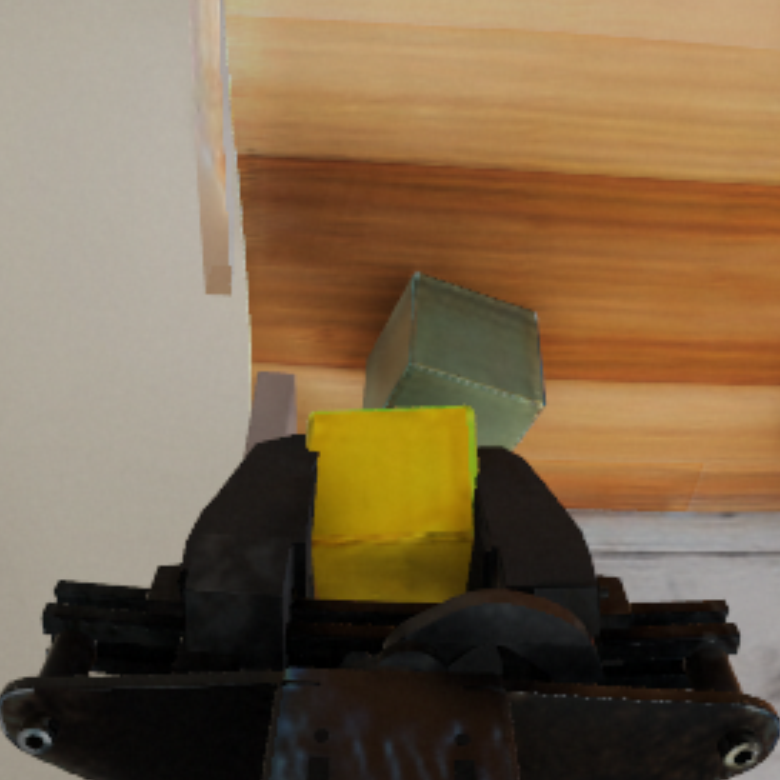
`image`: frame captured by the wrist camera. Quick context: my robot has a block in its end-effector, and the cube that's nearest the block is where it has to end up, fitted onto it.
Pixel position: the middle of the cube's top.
[450, 431]

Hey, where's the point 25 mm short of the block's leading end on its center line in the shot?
[394, 571]

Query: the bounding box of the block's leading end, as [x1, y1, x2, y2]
[307, 401, 477, 508]

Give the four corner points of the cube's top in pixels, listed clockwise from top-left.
[410, 364], [549, 406], [485, 490], [355, 454]

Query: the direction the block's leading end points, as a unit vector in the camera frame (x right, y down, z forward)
[0.01, -0.59, 0.81]

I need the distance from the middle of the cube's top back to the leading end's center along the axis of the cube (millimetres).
21.6 mm

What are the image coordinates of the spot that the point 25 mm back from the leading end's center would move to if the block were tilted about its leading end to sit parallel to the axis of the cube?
[391, 571]

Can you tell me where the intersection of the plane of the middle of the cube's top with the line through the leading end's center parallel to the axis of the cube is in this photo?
[399, 374]

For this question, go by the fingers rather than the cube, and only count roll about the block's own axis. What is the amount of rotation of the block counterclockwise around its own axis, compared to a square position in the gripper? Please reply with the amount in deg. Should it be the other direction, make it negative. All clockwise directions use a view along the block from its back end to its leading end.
6

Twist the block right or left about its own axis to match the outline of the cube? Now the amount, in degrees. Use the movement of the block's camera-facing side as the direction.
right, 26°

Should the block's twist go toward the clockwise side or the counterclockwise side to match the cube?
clockwise

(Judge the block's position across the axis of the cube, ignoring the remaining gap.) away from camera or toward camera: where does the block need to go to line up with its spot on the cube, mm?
away from camera, 16.5 mm

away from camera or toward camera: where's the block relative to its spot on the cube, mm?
toward camera, 16.5 mm

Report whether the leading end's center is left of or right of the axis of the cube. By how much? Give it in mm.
left, 10.4 mm

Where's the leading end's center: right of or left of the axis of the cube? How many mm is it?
left, 10.4 mm

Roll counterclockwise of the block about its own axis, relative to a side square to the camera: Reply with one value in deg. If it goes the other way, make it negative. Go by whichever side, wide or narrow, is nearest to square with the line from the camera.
4
